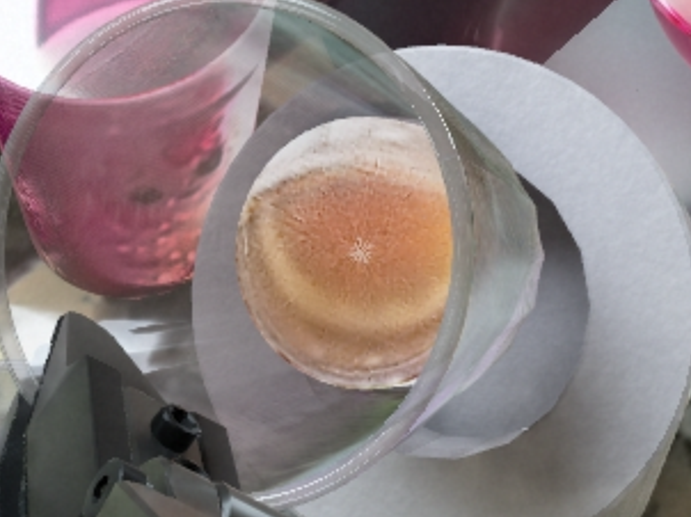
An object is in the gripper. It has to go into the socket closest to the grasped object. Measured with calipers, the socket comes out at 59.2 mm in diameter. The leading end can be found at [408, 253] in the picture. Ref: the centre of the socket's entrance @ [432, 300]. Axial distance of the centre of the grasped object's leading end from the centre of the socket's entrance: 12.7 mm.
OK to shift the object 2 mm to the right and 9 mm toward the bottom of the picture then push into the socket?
Not yet. Tilt the object's back end 2 deg to the right, pivoting on its leading end. Then make that move, and push it straight in.
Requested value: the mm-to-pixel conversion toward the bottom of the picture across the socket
5.3
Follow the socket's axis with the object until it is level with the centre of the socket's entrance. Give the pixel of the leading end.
[423, 255]
